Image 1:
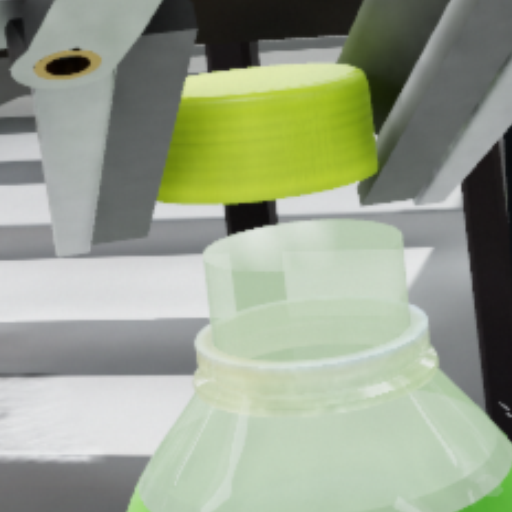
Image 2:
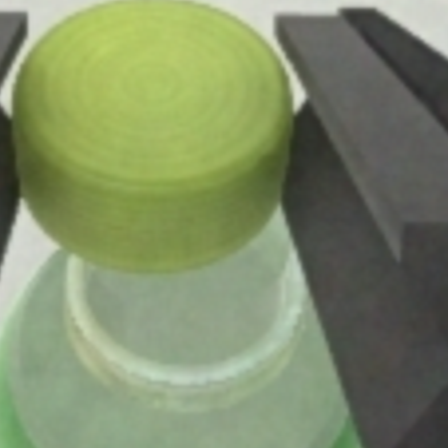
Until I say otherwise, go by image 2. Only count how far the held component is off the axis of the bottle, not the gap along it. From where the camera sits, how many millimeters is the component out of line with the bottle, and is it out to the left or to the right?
4.2 mm, to the left
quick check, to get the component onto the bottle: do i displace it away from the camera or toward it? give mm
toward the camera, 2.0 mm
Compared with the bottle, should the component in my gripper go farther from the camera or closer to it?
It should go closer to the camera.
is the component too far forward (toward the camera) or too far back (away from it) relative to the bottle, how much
too far back, 2.0 mm
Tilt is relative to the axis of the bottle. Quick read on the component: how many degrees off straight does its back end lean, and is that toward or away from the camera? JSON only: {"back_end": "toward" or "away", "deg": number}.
{"back_end": "away", "deg": 2}
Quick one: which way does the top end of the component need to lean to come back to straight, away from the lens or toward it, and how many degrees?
Toward the lens, 2°
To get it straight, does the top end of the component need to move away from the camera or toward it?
Toward
